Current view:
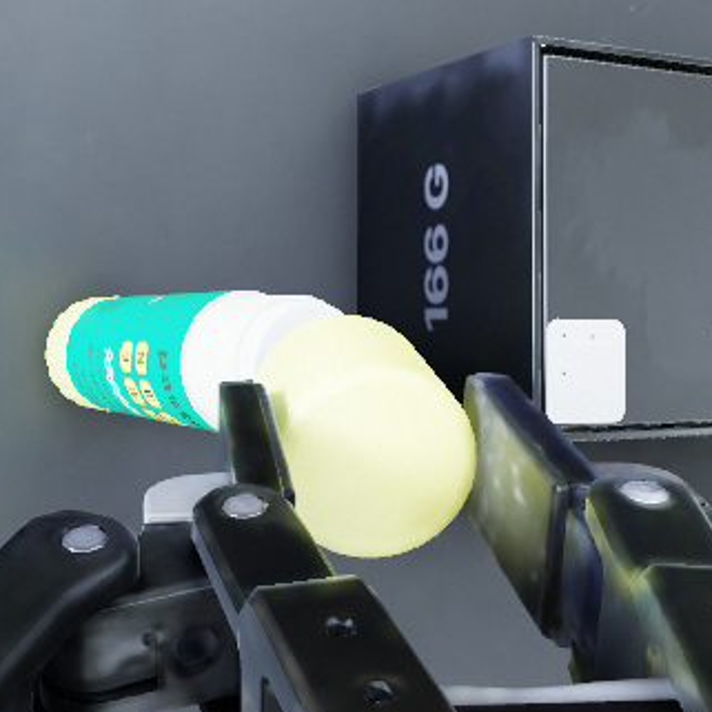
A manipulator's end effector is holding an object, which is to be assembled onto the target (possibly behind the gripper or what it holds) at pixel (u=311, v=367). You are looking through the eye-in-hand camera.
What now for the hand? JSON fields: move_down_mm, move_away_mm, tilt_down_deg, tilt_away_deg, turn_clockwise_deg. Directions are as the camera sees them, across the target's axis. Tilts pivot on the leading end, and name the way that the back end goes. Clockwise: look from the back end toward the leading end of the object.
{"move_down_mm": -5.4, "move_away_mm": 1.0, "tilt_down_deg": -18, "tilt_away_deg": 22, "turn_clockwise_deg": 0}
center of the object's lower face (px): (340, 400)
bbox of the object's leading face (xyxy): [251, 315, 429, 483]
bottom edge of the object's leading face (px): (328, 483)
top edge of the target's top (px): (317, 299)
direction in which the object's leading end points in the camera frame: [-0.01, -0.23, 0.97]
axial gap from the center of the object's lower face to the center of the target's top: 12 mm
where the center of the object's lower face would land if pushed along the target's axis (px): (304, 396)
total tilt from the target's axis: 28°
